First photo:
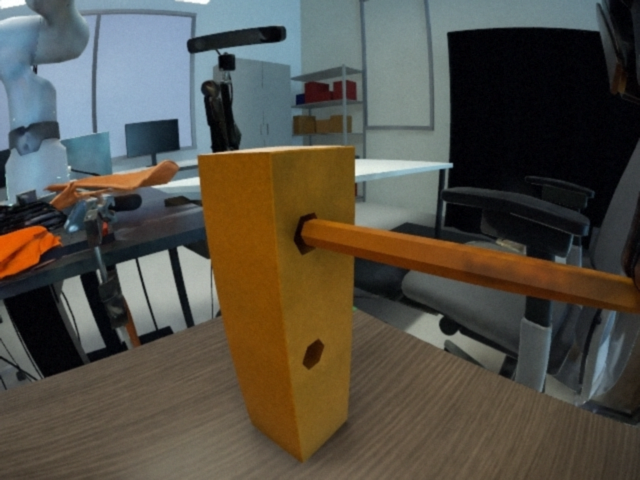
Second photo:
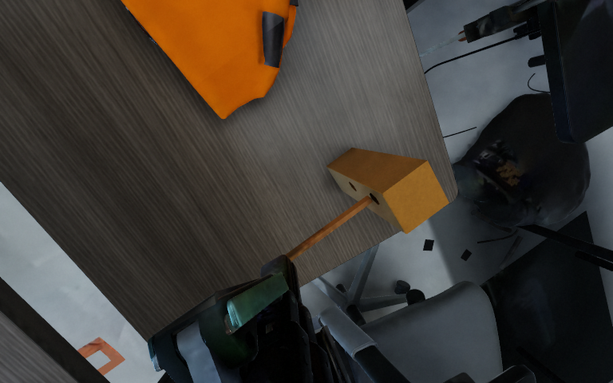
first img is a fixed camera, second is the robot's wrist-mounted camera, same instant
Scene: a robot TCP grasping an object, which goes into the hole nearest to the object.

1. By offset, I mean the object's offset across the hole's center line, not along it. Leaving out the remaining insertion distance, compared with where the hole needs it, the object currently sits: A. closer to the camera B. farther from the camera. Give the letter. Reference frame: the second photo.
A

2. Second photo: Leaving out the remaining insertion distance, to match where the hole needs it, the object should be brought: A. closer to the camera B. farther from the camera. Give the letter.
B

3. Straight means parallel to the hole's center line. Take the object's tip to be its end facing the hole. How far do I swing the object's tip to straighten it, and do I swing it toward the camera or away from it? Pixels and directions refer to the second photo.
3.4°, toward the camera

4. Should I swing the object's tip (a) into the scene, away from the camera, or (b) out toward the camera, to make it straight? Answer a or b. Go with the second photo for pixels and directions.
b

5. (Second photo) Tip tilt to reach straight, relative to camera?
3.4° toward the camera.

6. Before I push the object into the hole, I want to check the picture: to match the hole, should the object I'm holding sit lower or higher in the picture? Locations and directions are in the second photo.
lower
